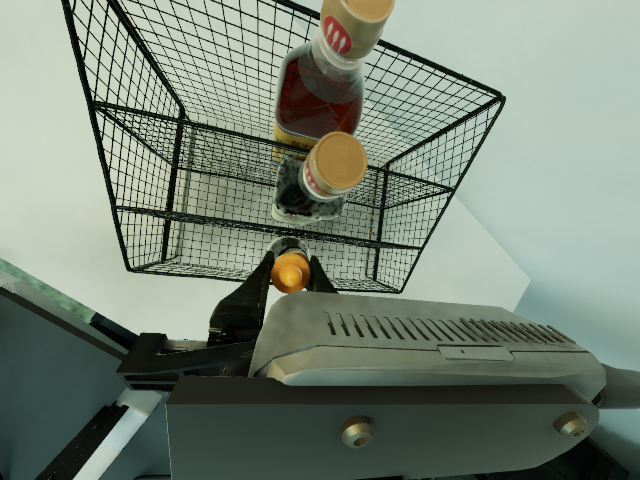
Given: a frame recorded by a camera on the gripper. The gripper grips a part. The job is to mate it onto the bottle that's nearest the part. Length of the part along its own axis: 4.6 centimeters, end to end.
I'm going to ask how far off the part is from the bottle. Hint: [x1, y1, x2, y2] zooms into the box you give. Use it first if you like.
[250, 210, 350, 310]
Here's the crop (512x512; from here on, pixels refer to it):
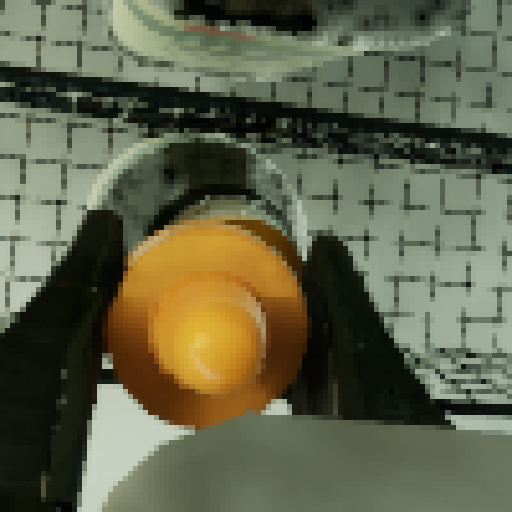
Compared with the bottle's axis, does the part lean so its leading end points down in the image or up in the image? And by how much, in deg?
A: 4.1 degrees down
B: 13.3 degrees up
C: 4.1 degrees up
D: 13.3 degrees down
A
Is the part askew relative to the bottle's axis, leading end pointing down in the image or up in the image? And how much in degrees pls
Down, 4.1 degrees
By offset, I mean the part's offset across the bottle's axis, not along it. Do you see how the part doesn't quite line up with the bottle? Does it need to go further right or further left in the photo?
It needs to go further right.
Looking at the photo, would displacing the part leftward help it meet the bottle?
No
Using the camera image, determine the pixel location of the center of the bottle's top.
(240, 284)
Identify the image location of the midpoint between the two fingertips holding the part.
(209, 264)
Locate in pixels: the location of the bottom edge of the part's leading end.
(203, 413)
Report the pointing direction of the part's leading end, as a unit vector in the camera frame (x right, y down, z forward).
[-0.20, 0.05, 0.98]
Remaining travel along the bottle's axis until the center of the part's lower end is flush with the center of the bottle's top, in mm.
Unclear from nearly end-on: about 9 to 30 mm. A look from the side would settle it.
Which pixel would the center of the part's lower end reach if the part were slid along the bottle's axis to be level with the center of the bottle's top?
(188, 294)
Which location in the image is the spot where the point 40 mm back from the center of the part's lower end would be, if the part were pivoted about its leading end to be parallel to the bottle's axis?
(238, 370)
